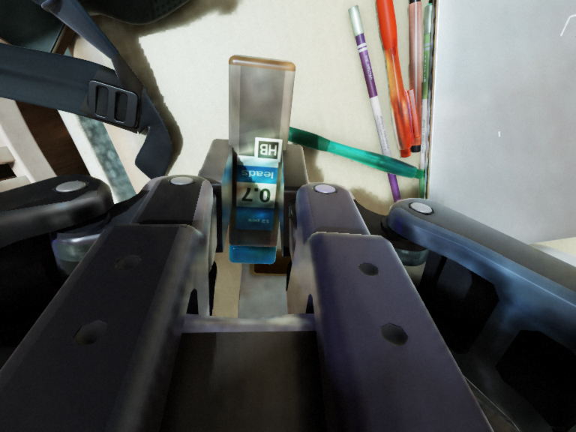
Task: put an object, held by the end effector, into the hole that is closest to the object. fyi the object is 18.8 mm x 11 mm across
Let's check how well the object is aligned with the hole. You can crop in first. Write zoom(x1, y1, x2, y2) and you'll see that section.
zoom(60, 120, 330, 390)
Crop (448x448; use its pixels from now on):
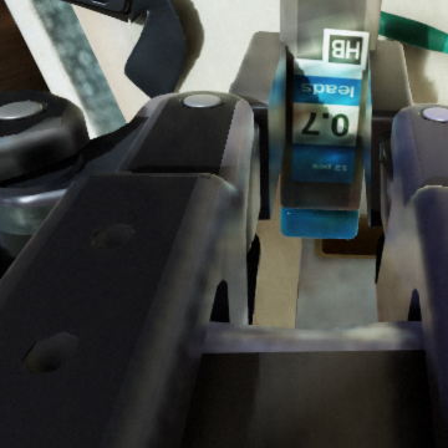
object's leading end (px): [319, 227]
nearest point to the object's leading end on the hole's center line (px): [364, 200]
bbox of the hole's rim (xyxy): [321, 216, 398, 256]

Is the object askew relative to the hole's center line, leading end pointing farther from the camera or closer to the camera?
closer

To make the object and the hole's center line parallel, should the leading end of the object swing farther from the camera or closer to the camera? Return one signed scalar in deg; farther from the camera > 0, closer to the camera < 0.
+12

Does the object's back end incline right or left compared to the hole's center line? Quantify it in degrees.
left, 1°
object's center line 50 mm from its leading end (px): [329, 31]
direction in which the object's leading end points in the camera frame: [-0.10, 0.85, 0.51]
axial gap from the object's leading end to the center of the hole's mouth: 15 mm
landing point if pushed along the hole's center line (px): [317, 262]
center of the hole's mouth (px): [359, 235]

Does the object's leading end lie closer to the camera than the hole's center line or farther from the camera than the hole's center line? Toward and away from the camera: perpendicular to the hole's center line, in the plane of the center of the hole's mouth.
closer

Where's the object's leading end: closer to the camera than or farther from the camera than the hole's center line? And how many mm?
closer, 11 mm

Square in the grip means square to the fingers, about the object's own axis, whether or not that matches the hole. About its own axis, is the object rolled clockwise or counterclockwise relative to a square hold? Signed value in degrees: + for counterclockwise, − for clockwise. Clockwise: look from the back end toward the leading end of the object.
0
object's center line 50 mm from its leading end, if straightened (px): [330, 53]
